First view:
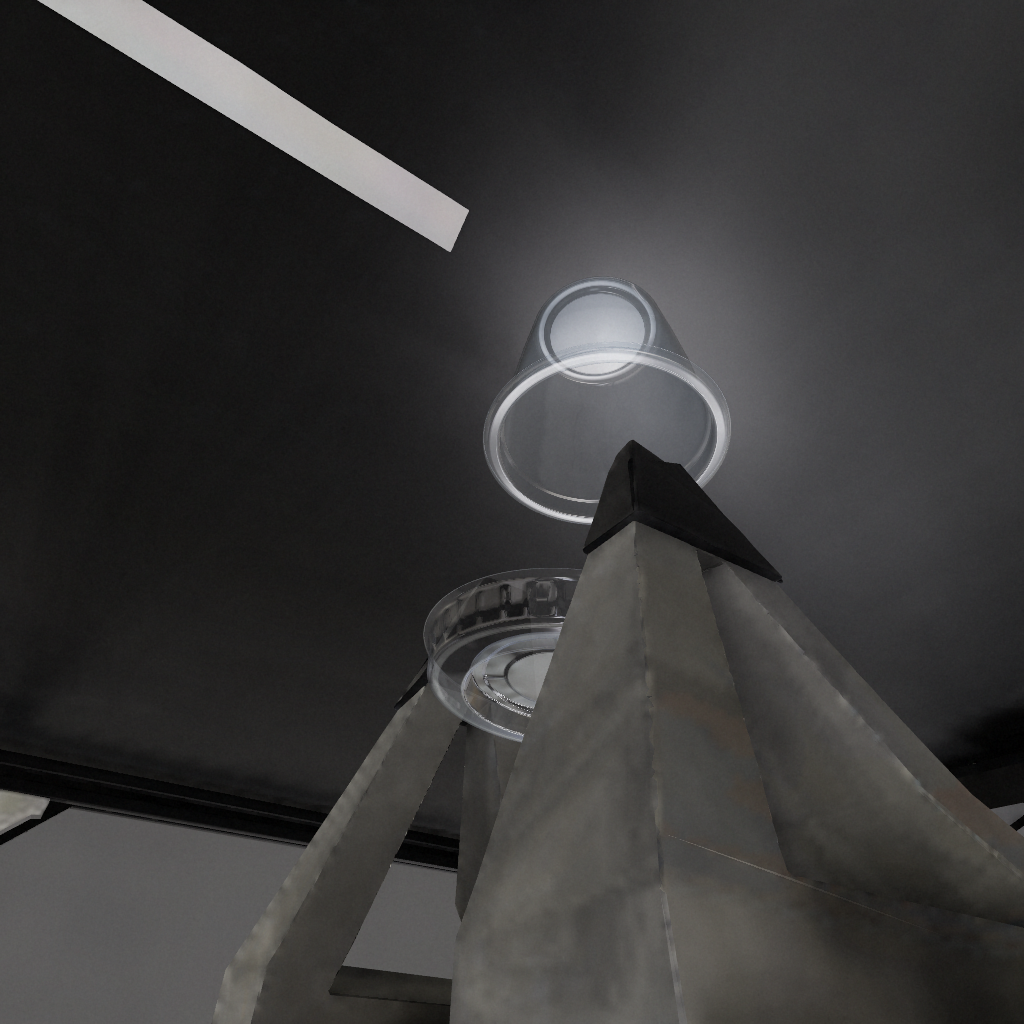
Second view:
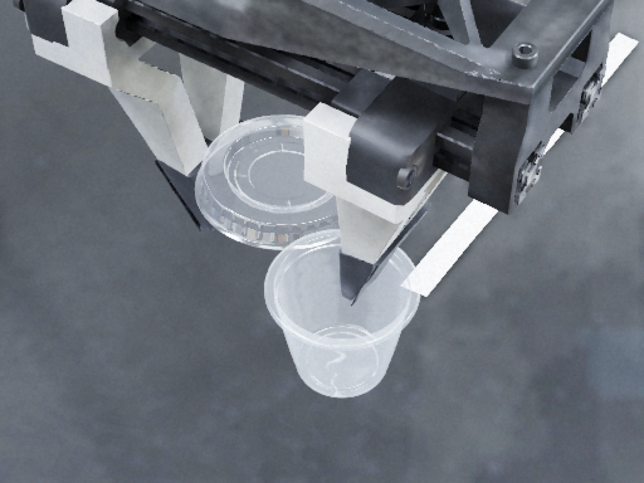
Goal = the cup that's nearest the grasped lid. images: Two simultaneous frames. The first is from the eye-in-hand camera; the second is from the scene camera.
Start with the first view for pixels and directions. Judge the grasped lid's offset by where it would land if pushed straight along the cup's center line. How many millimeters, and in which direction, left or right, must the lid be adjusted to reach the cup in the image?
8 mm, right
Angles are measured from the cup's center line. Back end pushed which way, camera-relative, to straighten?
Away from the camera.
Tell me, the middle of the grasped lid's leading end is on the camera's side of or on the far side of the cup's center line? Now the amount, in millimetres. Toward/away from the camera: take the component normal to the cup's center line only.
15 mm to the far side
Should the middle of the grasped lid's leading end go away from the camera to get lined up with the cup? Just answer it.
no
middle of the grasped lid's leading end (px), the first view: (565, 654)
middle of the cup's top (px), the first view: (604, 450)
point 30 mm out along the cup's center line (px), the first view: (614, 594)
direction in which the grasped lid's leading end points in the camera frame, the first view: [0.10, -0.74, 0.66]
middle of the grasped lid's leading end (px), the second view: (284, 187)
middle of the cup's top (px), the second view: (342, 284)
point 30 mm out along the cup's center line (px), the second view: (343, 210)
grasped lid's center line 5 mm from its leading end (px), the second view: (284, 173)
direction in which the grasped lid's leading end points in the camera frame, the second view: [-0.03, 0.71, 0.70]
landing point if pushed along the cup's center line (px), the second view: (287, 266)
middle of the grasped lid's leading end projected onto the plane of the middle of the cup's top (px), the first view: (564, 506)
